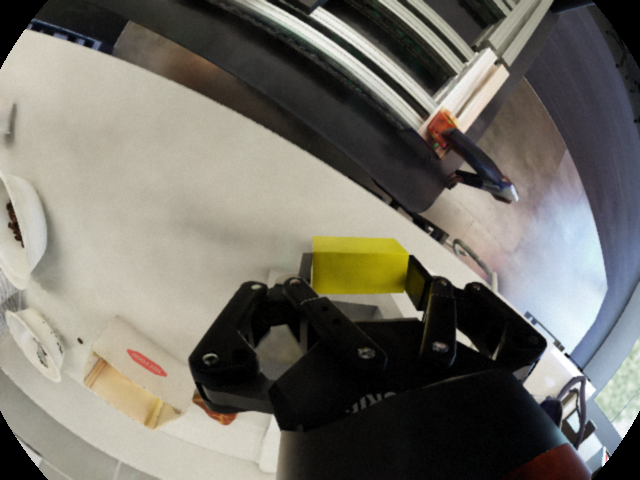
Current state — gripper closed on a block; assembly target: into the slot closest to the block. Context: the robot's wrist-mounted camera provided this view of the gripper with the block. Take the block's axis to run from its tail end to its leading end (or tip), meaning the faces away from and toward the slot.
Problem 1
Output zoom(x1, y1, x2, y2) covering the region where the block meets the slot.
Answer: zoom(260, 210, 410, 360)
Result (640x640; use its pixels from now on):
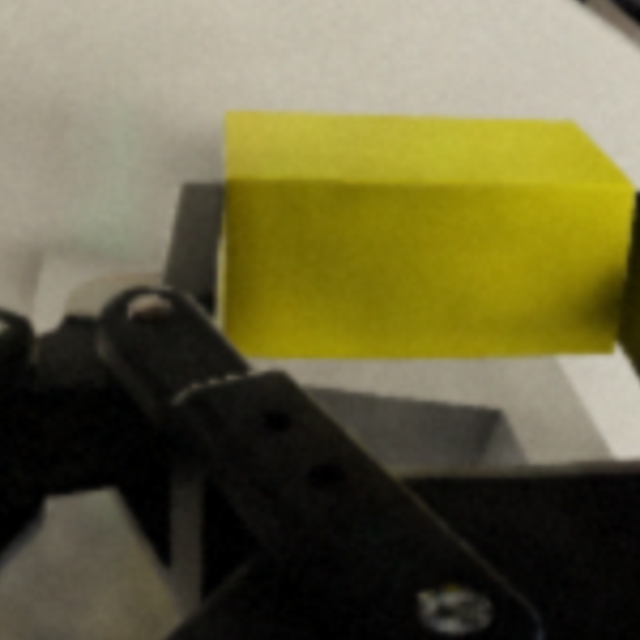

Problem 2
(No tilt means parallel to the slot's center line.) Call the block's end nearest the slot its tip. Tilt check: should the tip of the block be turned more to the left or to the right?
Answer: left

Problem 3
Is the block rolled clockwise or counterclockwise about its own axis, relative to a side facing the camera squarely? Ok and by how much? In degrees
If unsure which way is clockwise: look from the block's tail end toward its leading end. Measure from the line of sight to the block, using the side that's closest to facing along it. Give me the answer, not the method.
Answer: Counterclockwise, 12 deg

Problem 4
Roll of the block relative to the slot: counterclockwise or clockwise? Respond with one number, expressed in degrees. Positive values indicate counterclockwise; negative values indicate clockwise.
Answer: -4

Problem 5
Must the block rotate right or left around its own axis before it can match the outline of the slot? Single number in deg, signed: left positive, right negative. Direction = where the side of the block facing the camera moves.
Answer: -4
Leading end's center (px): (410, 314)
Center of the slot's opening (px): (365, 441)
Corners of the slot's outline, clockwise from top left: (185, 368), (504, 408), (552, 511), (190, 476)
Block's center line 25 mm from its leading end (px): (425, 171)
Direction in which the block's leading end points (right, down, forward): [-0.04, 0.94, 0.33]
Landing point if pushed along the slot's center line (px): (366, 441)
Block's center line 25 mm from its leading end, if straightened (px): (456, 175)
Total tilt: 11 deg
